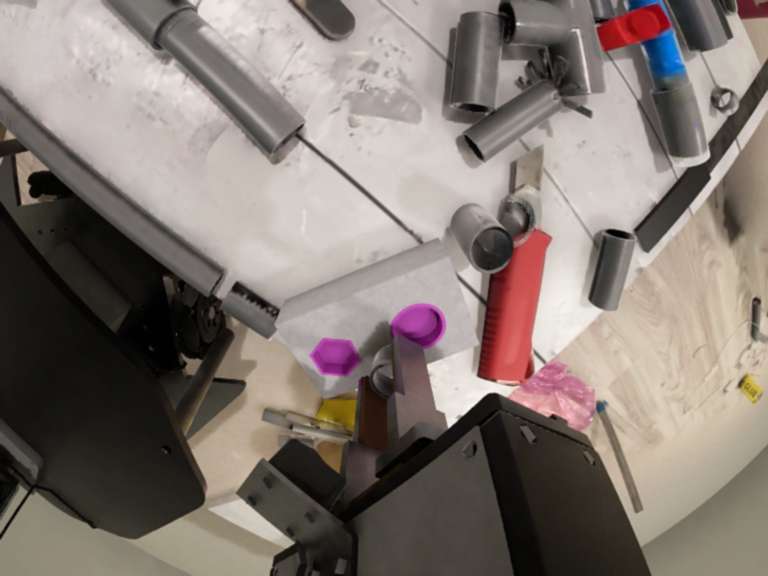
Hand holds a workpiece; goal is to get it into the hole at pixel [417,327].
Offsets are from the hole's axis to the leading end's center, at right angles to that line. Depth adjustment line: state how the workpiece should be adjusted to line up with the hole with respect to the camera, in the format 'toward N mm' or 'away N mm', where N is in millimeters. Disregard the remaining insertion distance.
toward 11.2 mm

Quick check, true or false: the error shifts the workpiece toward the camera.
False

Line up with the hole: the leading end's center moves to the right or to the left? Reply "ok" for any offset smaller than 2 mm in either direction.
Right

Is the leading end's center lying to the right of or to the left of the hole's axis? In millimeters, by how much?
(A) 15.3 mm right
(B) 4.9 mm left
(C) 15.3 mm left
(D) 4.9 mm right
C

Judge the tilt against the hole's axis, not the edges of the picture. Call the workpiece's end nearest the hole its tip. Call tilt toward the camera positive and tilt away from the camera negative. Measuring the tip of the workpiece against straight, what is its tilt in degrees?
-6°

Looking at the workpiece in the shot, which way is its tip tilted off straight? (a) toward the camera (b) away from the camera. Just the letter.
b
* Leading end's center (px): (396, 363)
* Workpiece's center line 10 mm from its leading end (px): (394, 373)
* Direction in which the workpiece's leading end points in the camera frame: [0.16, -0.37, 0.91]
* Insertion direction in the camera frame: [-0.05, -0.43, 0.90]
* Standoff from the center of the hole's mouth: 14.6 mm
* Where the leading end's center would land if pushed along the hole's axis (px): (394, 348)
